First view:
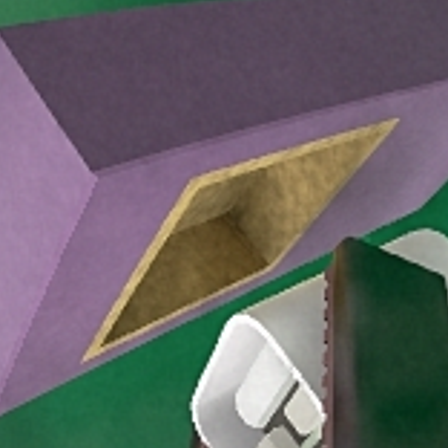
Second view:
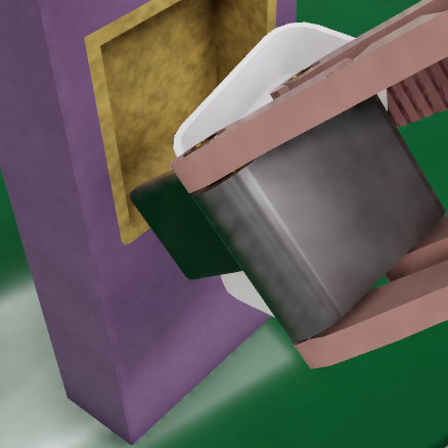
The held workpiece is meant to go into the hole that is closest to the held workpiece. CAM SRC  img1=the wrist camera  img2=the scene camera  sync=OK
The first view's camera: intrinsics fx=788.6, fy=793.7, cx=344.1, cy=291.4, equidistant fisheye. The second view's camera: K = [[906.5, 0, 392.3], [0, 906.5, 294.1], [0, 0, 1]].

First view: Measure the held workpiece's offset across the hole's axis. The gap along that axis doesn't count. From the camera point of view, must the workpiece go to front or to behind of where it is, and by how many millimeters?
To front, 6.7 mm

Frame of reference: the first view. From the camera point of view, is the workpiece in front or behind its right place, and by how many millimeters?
Behind, 6.7 mm

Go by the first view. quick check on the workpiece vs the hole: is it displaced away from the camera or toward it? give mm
away from the camera, 6.7 mm

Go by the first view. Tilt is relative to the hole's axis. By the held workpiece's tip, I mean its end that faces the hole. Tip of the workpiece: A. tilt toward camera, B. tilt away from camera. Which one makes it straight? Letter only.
A

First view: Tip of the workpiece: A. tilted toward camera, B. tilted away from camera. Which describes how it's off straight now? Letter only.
B

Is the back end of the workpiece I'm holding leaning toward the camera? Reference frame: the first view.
Yes.
